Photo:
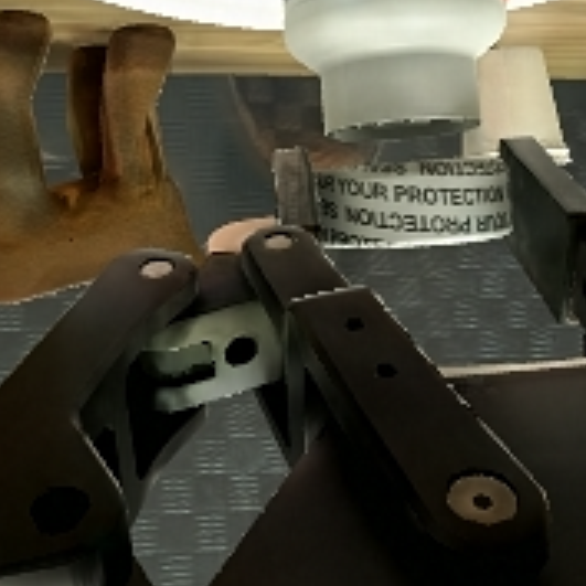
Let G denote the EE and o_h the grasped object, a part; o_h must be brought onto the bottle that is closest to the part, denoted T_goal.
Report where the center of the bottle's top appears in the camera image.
(402, 131)
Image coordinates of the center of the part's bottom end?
(405, 163)
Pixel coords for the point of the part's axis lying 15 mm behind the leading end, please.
(412, 237)
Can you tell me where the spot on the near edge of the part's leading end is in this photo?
(405, 161)
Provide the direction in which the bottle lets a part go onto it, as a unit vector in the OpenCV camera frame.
[-0.06, -0.98, 0.18]
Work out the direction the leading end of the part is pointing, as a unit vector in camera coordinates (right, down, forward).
[-0.08, -0.99, 0.11]
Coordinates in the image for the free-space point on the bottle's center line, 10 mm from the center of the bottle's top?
(406, 179)
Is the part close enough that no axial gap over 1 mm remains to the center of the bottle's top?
No
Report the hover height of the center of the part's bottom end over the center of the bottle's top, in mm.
7 mm
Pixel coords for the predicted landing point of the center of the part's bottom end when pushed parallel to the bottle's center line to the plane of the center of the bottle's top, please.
(402, 131)
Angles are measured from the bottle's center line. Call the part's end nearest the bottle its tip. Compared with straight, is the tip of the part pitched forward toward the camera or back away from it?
The tip is pitched forward toward the camera.
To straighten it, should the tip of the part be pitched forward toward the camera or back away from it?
The tip should be pitched back away from the camera.
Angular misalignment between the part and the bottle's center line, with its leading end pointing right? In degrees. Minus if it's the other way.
0
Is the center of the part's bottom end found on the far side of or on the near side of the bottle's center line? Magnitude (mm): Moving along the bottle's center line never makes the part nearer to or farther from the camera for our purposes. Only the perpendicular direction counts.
Unclear from this view: probably between 8 mm to the near side and 15 mm to the far side. I'd look again from closer, or from another side.
